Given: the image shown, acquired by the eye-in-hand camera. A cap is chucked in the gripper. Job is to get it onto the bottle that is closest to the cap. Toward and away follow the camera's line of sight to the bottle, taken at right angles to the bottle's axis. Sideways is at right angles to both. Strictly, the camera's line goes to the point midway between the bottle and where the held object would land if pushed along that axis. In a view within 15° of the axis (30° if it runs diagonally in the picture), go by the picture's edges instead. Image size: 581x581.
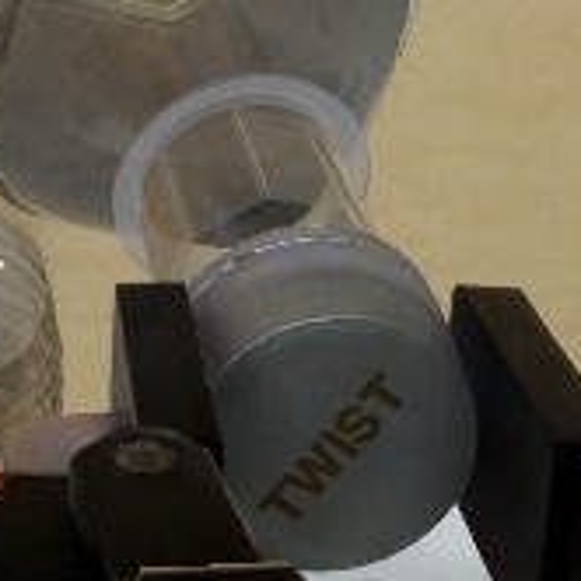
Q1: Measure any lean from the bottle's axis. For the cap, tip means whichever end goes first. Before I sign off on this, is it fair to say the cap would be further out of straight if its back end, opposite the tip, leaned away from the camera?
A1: No
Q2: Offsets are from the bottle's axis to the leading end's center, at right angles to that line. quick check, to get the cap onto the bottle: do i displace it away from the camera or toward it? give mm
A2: toward the camera, 5.7 mm
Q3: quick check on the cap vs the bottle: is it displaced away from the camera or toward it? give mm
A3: away from the camera, 5.7 mm
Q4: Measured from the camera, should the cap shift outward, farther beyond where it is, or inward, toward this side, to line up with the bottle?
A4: Inward
